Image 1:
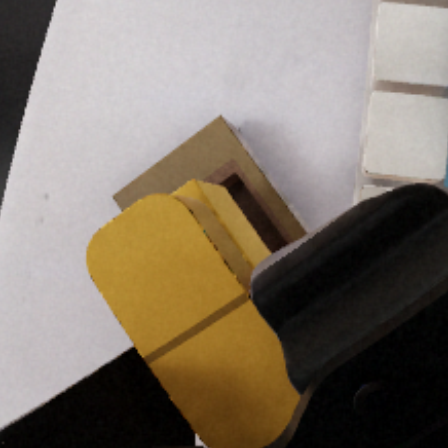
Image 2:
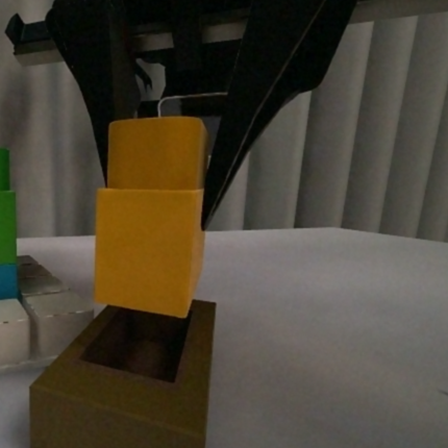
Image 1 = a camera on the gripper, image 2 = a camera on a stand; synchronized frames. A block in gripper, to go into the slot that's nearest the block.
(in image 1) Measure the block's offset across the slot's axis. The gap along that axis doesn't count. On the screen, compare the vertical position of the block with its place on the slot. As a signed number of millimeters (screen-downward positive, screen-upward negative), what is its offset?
+4.2 mm
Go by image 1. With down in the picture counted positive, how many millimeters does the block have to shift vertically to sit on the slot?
-4.2 mm
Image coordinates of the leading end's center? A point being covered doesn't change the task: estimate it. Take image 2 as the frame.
(156, 283)
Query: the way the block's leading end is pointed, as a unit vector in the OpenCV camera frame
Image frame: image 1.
[0.18, 0.21, 0.96]
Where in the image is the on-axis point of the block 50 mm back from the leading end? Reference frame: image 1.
(202, 324)
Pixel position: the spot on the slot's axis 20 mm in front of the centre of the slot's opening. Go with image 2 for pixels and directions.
(147, 283)
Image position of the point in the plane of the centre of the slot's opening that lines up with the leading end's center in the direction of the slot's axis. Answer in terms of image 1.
(251, 287)
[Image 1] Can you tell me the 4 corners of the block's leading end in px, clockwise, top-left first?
(147, 239), (223, 185), (340, 350), (259, 401)
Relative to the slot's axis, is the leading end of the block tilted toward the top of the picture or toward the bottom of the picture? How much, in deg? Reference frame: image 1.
0 degrees
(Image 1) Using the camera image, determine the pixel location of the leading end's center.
(241, 295)
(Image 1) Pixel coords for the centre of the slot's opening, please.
(252, 275)
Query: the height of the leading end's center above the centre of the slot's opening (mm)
19.3 mm
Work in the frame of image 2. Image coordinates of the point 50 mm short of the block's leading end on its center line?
(165, 152)
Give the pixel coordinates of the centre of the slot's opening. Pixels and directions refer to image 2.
(144, 330)
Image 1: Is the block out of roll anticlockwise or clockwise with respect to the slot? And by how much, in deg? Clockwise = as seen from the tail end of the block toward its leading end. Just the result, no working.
Clockwise, 1 degree
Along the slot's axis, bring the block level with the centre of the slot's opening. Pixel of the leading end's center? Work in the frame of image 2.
(153, 329)
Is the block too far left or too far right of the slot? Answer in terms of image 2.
right
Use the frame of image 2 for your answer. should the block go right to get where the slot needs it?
no
